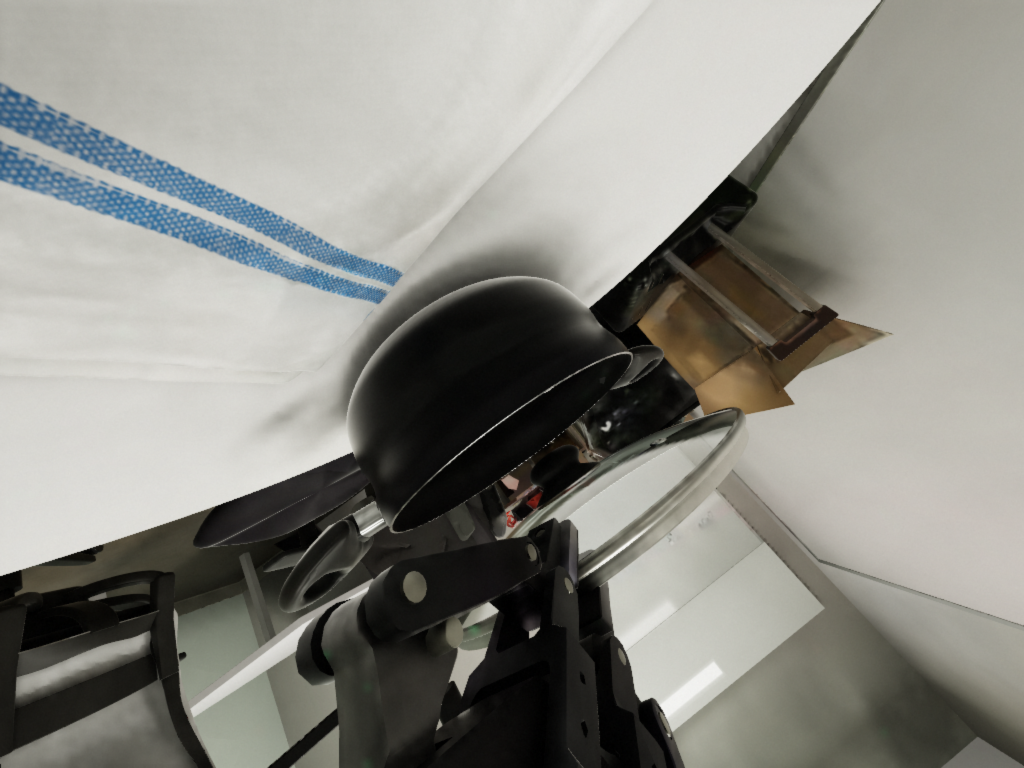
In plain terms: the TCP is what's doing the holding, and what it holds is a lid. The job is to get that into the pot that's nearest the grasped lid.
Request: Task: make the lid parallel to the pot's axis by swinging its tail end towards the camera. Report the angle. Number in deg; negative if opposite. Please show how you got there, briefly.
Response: If it were straight, the lid would be seen about 85° from end-on
It's seen about 86° from end-on
Its tail end leans 86 - 85 = 1° farther from the camera, so its leading end points closer to the camera
Answer: 1

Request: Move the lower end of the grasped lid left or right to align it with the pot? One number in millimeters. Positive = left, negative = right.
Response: 12.9
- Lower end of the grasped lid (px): [547, 454]
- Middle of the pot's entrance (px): [521, 445]
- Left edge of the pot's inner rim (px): [410, 528]
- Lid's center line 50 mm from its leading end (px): [586, 510]
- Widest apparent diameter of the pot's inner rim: 294 px
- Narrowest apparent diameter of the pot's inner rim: 47 px
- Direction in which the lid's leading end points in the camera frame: [-0.56, -0.77, 0.31]
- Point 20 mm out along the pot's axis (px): [535, 464]
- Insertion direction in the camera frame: [-0.57, -0.76, 0.32]
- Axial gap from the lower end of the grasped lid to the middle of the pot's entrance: 21.1 mm
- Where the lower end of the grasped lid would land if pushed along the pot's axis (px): [531, 433]
